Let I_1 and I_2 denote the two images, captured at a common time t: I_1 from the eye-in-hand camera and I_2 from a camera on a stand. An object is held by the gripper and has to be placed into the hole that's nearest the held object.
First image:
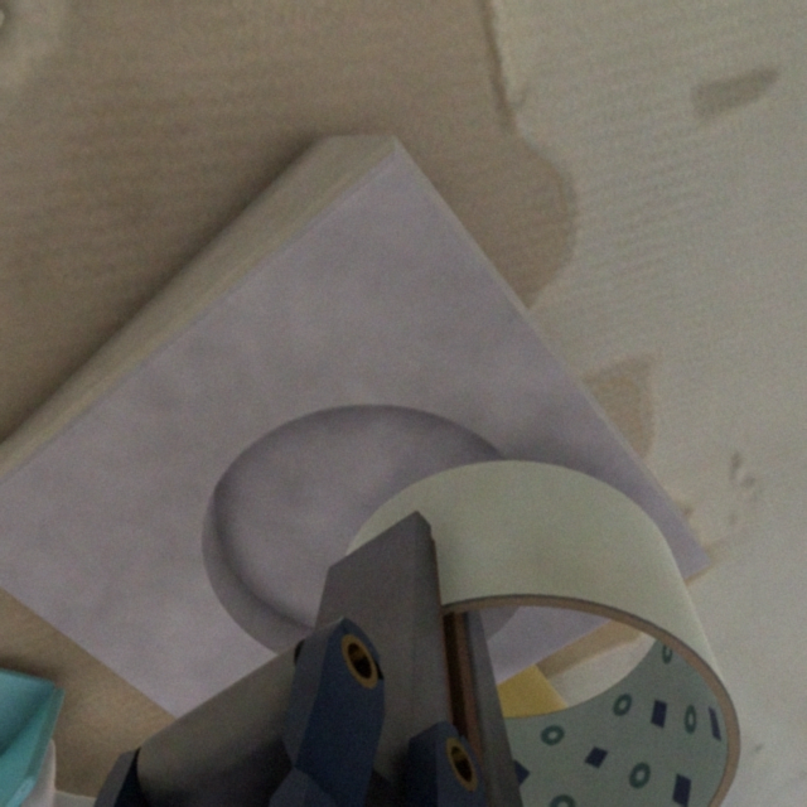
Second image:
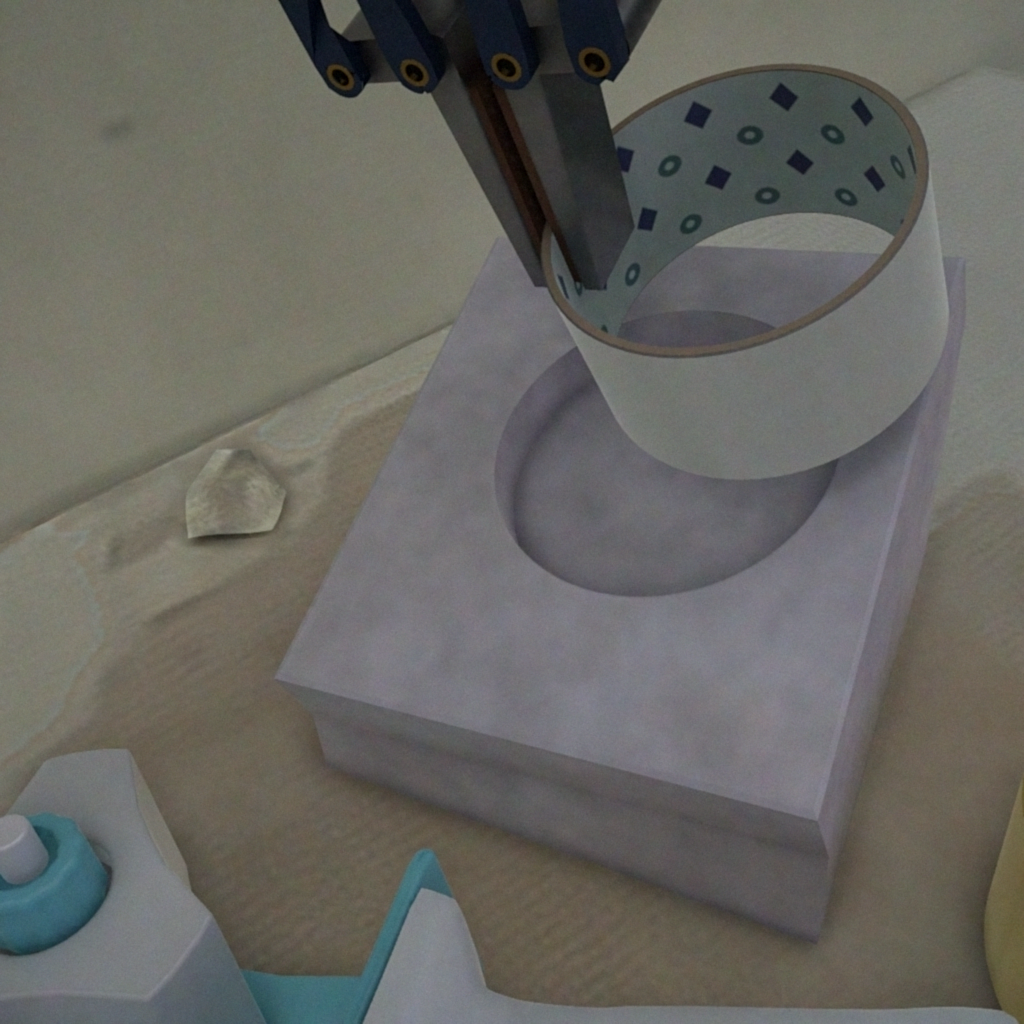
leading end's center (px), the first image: (505, 604)
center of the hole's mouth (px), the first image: (371, 554)
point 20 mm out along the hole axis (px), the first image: (370, 608)
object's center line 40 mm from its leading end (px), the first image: (517, 743)
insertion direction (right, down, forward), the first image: [-0.01, -0.45, 0.89]
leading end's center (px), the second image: (767, 334)
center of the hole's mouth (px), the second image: (660, 442)
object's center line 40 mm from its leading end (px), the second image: (727, 214)
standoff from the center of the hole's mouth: 15.7 mm
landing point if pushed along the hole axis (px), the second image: (776, 377)
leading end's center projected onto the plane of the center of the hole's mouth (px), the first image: (497, 562)
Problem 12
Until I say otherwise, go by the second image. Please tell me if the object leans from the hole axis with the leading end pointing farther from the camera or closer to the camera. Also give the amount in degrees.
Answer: farther, 1°
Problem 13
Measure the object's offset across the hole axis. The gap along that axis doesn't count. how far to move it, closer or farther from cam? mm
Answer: closer, 9.9 mm
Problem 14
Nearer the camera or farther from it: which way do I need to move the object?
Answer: Nearer the camera.
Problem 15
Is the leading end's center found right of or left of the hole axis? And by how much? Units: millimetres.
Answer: right, 30.9 mm
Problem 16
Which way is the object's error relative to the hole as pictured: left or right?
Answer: Right
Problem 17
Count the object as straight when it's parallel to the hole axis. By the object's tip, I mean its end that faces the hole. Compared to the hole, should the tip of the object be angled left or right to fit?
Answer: Left.
